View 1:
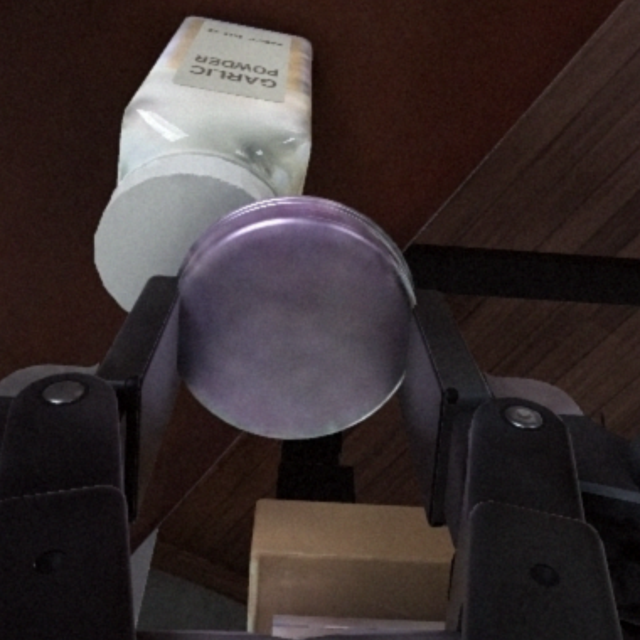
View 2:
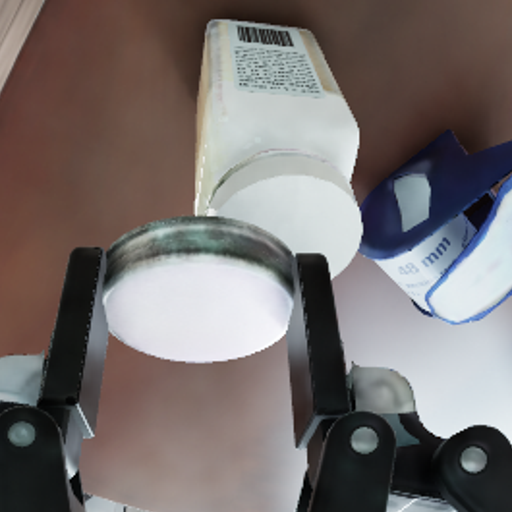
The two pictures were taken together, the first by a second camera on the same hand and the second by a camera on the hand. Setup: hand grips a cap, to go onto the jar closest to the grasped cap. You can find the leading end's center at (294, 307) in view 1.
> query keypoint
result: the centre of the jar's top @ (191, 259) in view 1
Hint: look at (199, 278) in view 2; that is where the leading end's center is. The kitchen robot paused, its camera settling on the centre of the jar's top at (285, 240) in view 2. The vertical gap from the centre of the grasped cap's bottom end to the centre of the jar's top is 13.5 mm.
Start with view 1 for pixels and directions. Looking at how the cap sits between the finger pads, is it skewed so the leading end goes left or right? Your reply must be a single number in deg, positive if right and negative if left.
0
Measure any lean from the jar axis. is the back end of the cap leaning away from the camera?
no
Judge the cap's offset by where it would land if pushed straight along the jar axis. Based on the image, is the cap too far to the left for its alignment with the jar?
No
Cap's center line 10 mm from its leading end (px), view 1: (294, 333)
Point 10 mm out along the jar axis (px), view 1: (183, 289)
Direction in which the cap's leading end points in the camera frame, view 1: [-0.05, -0.26, 0.96]
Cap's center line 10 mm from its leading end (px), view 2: (197, 315)
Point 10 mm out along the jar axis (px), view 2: (290, 267)
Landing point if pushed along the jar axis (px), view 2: (199, 241)
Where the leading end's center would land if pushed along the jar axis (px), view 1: (296, 266)
